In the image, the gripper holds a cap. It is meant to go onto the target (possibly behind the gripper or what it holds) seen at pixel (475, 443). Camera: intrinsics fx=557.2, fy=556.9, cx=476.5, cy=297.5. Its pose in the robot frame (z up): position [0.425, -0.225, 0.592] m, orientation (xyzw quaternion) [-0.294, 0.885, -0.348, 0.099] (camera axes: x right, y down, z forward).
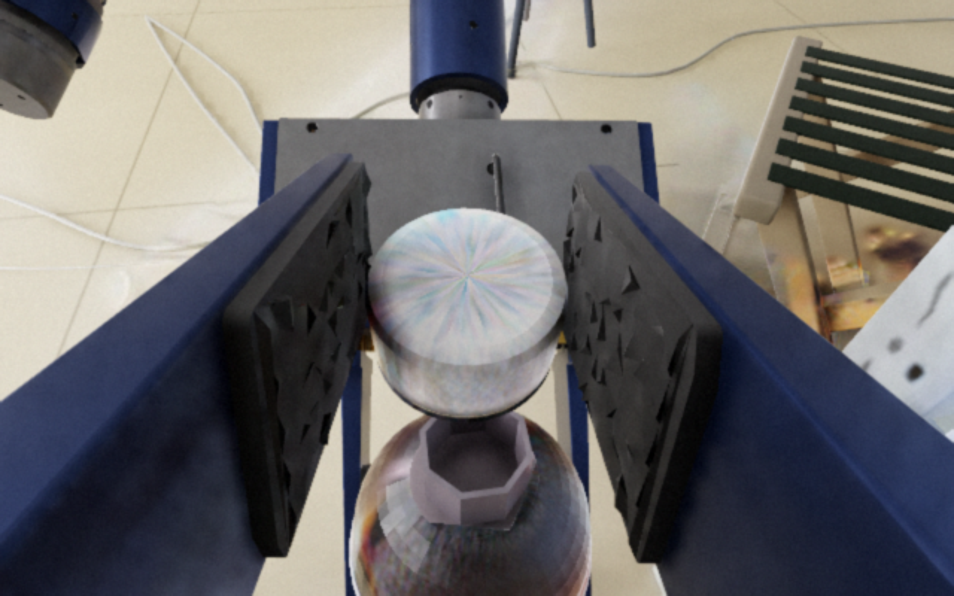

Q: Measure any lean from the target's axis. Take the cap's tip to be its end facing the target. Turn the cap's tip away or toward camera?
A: toward
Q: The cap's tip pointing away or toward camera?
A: away
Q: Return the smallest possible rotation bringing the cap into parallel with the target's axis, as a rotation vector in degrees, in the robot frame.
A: [5, 4, 0]
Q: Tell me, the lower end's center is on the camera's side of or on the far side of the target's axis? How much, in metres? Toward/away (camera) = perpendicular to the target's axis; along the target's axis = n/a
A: 0.0008 m to the far side
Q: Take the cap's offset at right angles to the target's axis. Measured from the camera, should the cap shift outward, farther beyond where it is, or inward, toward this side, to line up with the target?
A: Inward
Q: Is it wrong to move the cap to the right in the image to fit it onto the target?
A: No
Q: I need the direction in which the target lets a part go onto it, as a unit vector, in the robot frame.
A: [0.00, 0.00, -1.00]
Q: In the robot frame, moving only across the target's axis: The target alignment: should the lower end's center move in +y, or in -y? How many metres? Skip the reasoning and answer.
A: 0.0009 m -y
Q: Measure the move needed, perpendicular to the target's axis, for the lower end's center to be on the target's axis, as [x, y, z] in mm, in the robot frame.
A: [-2.8, -0.9, 0.0]
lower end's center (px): (465, 338)
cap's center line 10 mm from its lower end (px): (465, 306)
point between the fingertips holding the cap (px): (467, 243)
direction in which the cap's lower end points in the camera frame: [-0.03, 0.59, 0.81]
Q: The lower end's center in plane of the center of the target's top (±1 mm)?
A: no
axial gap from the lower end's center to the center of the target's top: 0.0371 m
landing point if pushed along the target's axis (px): (463, 439)
